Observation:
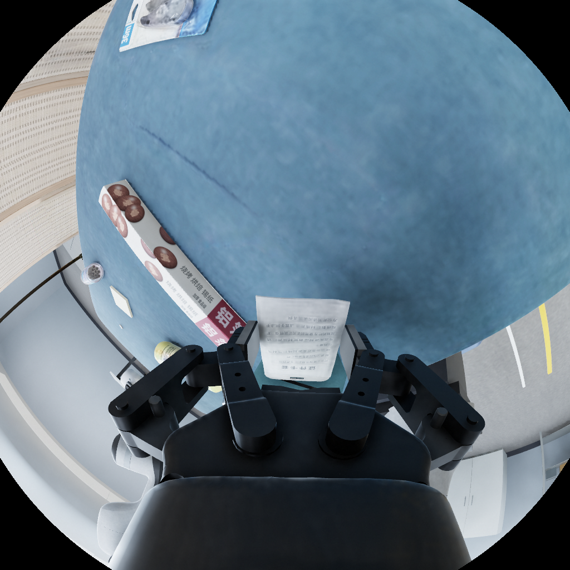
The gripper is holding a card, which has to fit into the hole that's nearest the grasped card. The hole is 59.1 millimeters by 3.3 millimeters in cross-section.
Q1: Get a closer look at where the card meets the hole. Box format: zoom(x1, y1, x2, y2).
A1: zoom(210, 270, 380, 440)
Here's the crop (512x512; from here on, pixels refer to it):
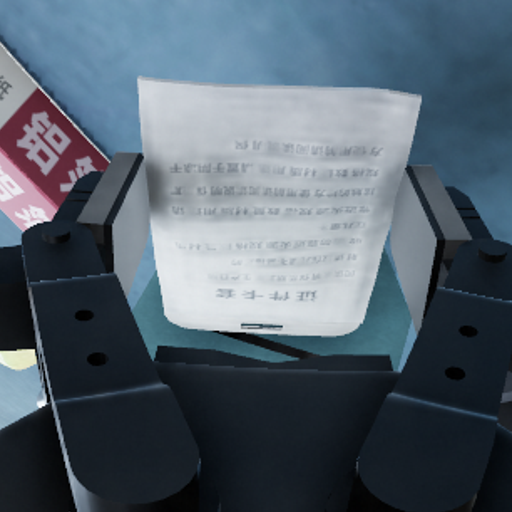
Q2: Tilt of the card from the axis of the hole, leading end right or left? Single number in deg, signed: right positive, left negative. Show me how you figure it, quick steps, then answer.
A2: Leading end at (262, 332)
50 mm back along its center line: (269, 233)
If it were straight, that would be at (267, 230)
The difference has a component of 2.0 px right
At about 4.15 px/mm, that's 2.0 / 4.15 = 0.5 mm
Its back end leans asin(0.5 / 50) = 1° that way, so its leading end points left
Answer: -1
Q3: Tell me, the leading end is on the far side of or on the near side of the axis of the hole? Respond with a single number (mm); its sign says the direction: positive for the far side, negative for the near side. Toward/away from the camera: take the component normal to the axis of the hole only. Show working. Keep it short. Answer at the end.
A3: Leading end at (262, 332), hole at (261, 342)
Gap along the axis ≈ 9.8 mm
Pushed straight in, it lands at (261, 347)
Its miss has a component of 5.2 px to the near side
Scale that way ≈ 2.78 px/mm
Offset = 5.2 / 2.78 = 1.9 mm
Answer: -1.9
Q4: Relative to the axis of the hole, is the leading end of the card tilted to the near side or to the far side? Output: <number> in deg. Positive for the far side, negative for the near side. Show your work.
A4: If it were straight, the card would be seen about 30° from end-on
It's seen about 29° from end-on
Its back end leans 30 - 29 = 1° to the near side, so its leading end points to the far side
Answer: 1
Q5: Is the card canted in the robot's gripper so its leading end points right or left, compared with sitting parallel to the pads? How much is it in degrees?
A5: 0°
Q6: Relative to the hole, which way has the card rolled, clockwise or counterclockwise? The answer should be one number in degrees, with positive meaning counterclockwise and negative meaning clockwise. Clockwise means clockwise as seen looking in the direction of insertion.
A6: 18
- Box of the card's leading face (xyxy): [181, 325, 342, 336]
